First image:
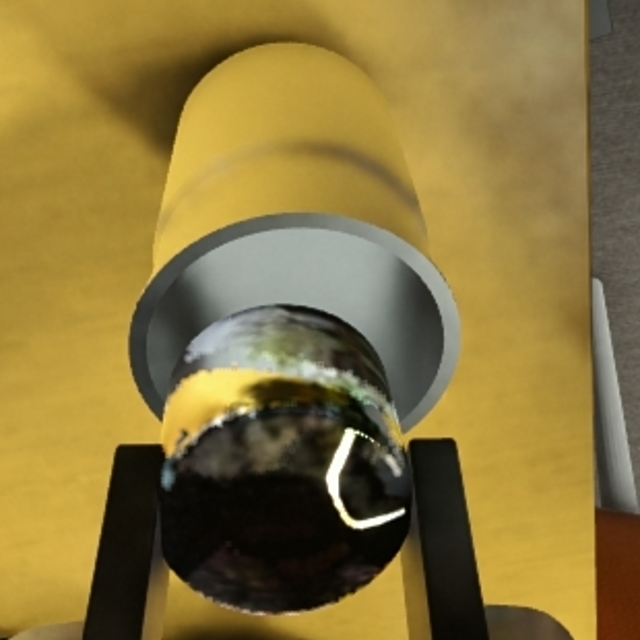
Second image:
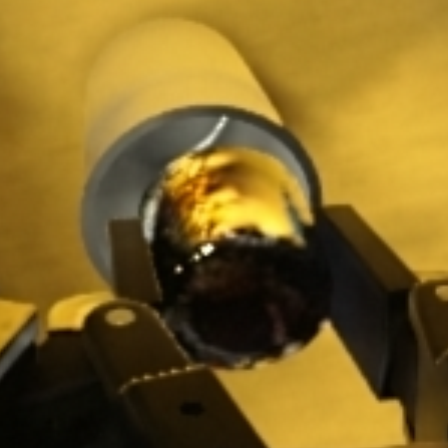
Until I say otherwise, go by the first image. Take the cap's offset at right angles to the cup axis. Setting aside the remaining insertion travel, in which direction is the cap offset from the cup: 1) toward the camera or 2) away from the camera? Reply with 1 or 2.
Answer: 2
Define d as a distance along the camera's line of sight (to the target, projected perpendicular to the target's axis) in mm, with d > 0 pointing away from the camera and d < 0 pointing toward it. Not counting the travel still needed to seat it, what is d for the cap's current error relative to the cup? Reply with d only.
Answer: 4.4
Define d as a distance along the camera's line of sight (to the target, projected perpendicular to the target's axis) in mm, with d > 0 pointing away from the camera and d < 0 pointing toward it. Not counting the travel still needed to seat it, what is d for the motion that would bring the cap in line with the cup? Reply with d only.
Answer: -4.4
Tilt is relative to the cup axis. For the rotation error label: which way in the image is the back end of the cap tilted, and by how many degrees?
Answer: Right, 2°
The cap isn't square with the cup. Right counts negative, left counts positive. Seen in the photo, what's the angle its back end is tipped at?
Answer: -2°
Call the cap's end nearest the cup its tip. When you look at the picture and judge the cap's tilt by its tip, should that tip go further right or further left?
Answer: The tip should go further right.
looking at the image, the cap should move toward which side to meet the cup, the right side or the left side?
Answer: the right side
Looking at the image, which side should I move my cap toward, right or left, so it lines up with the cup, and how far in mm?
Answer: Right, 3.5 mm
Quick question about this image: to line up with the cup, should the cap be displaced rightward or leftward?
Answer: It should be displaced rightward.
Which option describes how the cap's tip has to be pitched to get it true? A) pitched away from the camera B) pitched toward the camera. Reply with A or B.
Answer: B
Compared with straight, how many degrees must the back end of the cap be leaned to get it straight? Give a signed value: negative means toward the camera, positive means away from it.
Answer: +9°
